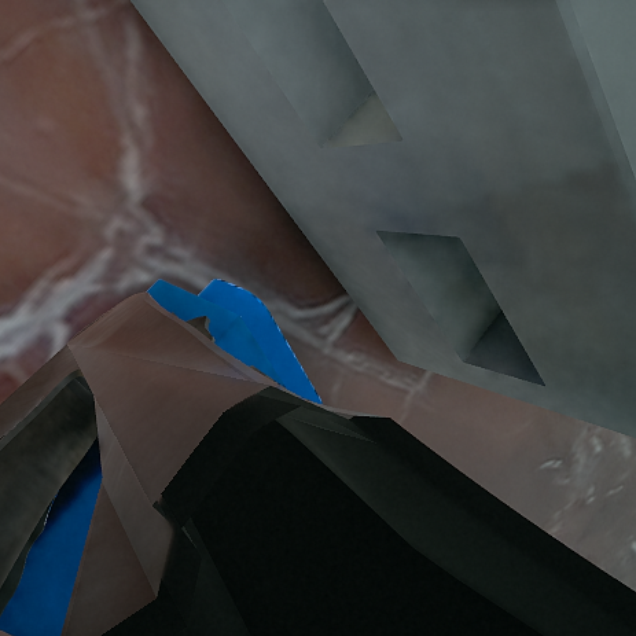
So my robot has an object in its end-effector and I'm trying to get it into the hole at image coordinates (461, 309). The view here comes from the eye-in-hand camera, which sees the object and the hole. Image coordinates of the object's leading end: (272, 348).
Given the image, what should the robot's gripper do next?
Tilt the object's back end 4° away from the viewer, pivoting on its leading end. Turn it 15° anticlockwise, as seen from its back end. Shift the object 18 mm to the right and 13 mm away from the viewer. Then guide it straight in.
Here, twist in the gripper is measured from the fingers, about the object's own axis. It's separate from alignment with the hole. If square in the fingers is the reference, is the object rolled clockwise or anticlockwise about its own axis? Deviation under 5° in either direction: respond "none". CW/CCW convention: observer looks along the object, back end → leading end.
Clockwise
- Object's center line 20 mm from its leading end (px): (173, 462)
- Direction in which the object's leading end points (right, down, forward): [0.63, -0.71, 0.31]
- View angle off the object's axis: 73°
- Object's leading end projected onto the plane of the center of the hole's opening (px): (394, 206)
